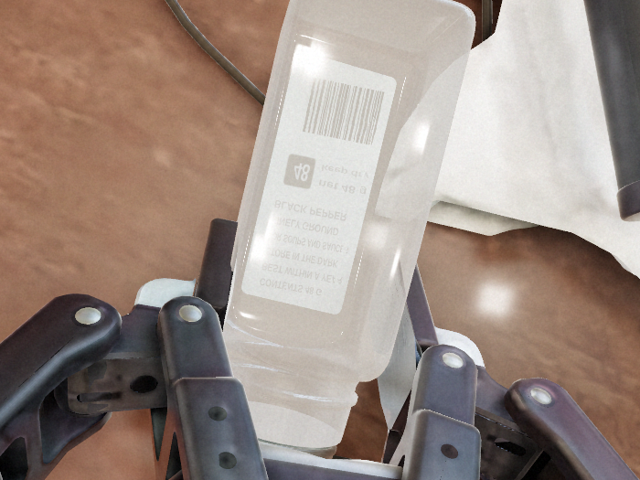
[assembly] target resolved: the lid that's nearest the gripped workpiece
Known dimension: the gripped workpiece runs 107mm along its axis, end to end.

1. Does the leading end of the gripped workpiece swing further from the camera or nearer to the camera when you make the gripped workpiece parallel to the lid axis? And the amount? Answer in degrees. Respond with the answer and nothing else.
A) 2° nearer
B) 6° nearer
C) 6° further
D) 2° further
B
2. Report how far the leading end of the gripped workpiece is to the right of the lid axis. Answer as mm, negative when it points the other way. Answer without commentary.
5
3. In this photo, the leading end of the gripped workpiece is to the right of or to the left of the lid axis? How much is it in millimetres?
5 mm right
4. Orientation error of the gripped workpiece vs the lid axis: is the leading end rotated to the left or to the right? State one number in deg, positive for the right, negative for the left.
0
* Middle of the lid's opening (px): [255, 426]
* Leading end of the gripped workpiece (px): [274, 423]
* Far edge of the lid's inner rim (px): [258, 416]
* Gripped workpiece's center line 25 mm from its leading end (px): [296, 331]
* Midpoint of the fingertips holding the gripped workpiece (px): [306, 263]
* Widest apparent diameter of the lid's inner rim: 157 px
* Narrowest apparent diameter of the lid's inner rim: 23 px
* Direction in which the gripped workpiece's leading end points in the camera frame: [-0.23, 0.97, 0.09]
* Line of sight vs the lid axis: 82°
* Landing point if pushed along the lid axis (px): [272, 432]
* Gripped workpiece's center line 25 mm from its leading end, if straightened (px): [297, 330]
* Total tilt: 6°
